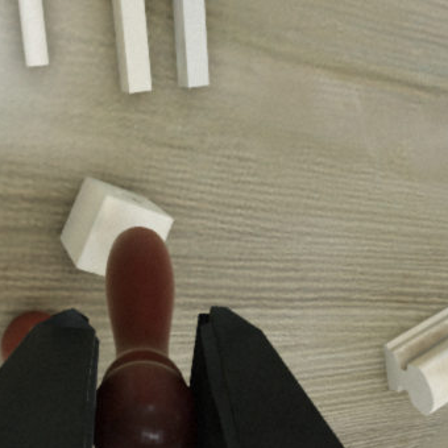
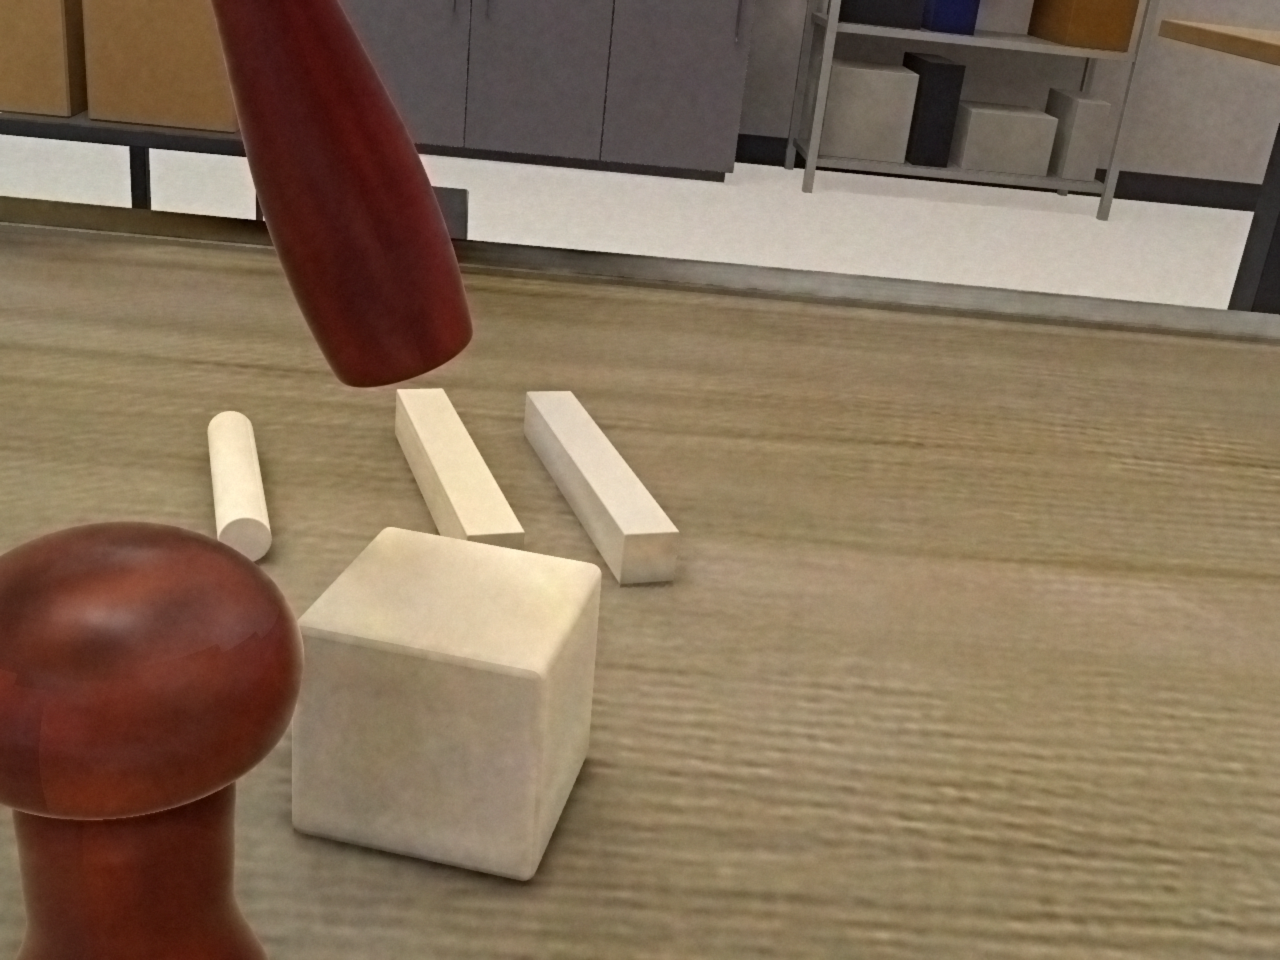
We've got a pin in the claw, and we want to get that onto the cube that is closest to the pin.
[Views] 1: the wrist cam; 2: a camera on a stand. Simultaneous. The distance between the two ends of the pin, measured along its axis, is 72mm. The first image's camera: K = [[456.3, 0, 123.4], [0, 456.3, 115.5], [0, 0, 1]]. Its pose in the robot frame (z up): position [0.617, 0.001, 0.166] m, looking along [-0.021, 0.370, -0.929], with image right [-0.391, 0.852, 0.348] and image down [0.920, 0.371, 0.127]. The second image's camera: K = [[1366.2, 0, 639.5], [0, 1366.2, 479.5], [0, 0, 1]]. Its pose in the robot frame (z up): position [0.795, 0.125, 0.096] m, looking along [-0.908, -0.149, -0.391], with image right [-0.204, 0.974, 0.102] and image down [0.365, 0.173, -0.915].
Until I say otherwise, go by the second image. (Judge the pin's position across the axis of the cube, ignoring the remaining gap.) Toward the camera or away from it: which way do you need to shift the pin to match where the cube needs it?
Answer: Toward
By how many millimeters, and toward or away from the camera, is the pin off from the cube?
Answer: 8 mm away from the camera.
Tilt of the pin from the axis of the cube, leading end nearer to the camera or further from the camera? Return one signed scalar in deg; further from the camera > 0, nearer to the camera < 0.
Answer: 3
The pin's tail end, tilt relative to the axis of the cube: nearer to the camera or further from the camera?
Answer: Nearer
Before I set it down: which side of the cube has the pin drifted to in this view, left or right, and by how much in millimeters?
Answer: Left, 7 millimeters
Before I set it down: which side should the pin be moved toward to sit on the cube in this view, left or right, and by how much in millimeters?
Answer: Right, 7 millimeters
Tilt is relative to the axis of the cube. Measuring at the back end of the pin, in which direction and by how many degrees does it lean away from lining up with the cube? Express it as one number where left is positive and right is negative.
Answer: +21°
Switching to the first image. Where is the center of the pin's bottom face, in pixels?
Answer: (138,251)
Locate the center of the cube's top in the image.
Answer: (127,243)
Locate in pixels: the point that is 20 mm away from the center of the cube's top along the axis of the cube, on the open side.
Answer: (149,267)
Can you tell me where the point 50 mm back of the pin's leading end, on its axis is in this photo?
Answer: (142,363)
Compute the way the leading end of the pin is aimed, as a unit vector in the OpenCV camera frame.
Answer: [0.02, -0.14, 0.99]
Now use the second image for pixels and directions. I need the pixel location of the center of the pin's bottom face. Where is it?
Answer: (406,356)
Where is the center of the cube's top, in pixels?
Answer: (457,589)
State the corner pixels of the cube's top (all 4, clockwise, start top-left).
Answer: (384,521), (604,562), (544,672), (288,621)
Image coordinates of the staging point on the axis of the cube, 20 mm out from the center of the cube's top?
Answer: (465,435)
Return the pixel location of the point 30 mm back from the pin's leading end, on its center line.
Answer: (312,106)
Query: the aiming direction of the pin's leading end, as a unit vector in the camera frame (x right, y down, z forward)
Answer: [0.26, 0.85, 0.46]
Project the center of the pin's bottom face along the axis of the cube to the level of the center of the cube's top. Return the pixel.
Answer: (399,556)
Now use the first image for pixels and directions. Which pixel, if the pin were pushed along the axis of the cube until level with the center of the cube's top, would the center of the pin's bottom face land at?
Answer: (111,222)
